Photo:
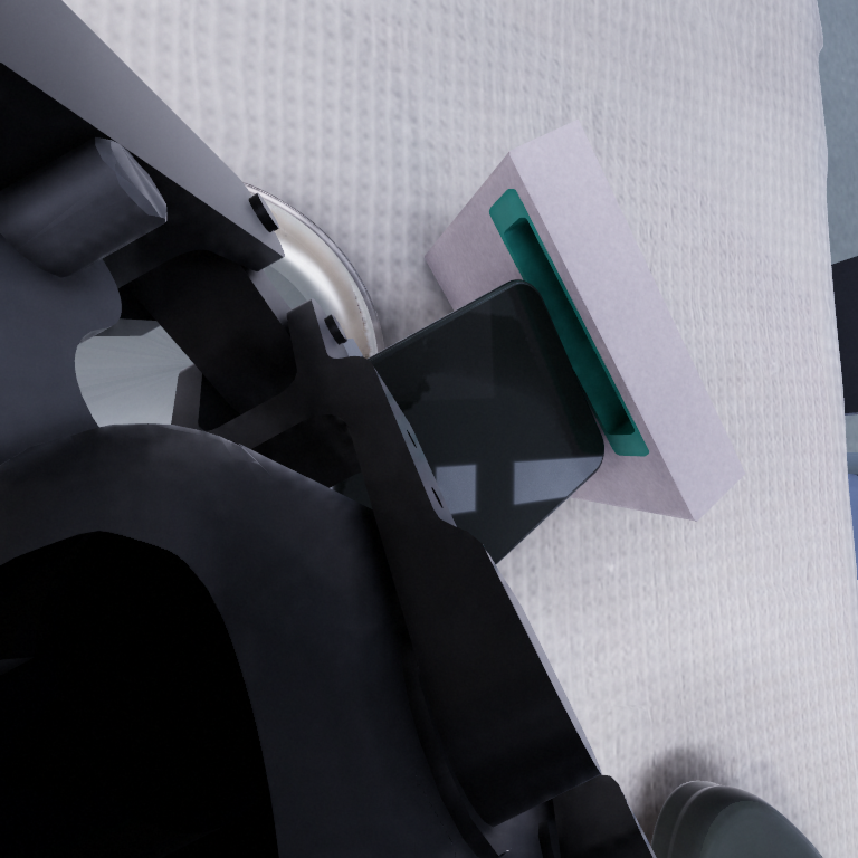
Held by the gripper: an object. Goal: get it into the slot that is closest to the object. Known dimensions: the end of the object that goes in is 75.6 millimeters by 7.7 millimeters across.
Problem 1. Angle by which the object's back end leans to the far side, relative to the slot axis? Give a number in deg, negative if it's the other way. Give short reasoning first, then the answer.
If it were straight, the object would be seen about 54° from end-on
It's seen about 48° from end-on
Its back end leans 54 - 48 = 6° to the near side, so its leading end points to the far side
Answer: -6

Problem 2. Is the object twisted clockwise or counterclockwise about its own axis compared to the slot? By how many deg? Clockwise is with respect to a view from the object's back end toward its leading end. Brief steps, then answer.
Across its leading end, its midline runs from (531, 286) to (601, 446)
Matched to the slot, that would run from (527, 289) to (606, 446)
So it's rolled about 5° clockwise
Answer: 5° clockwise

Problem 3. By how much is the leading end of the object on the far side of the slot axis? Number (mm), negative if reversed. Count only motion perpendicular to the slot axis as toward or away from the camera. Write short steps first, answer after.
Leading end at (568, 370), slot at (569, 334)
Gap along the axis ≈ 1.3 mm
Pushed straight in, it lands at (570, 368)
Its miss has a component of 19.3 px to the far side
Scale that way ≈ 1.86 px/mm
Offset = 19.3 / 1.86 = 10.4 mm
Answer: 10.4

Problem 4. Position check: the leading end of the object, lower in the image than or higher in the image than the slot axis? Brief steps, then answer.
Leading end at (568, 370), slot at (569, 334)
Gap along the axis ≈ 1.3 mm
Pushed straight in, it lands at (570, 368)
Its miss has a component of 28.7 px toward the bottom of the picture
Scale that way ≈ 2.84 px/mm
Offset = 28.7 / 2.84 = 10.1 mm
Answer: Lower
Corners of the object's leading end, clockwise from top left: (525, 289), (539, 283), (609, 446), (593, 445)
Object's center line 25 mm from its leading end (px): (521, 403)
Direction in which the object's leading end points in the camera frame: [0.76, -0.51, 0.40]
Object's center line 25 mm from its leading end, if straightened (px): (518, 405)
